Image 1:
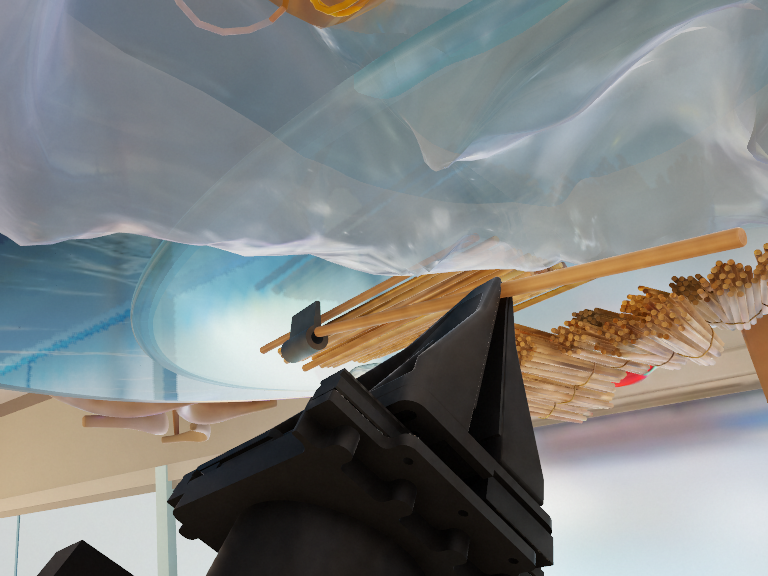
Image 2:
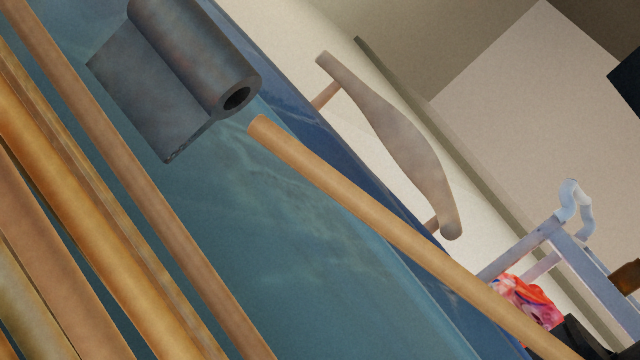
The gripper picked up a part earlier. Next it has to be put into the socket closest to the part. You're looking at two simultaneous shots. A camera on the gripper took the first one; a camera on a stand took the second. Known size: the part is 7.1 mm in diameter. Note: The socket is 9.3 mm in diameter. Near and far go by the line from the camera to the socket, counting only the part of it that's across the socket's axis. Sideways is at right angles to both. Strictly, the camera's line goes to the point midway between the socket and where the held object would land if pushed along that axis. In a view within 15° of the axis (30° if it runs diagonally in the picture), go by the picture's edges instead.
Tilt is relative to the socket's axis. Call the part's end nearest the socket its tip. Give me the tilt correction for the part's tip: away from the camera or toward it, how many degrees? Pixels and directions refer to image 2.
Away from the camera, 3°
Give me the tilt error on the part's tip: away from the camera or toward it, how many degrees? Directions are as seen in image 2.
Toward the camera, 3°
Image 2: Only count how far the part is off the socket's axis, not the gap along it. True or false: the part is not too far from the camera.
False
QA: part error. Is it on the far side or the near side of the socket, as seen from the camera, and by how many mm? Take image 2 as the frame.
Far side, 3 mm
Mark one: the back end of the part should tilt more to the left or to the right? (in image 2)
left
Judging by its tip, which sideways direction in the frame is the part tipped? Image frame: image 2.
Left
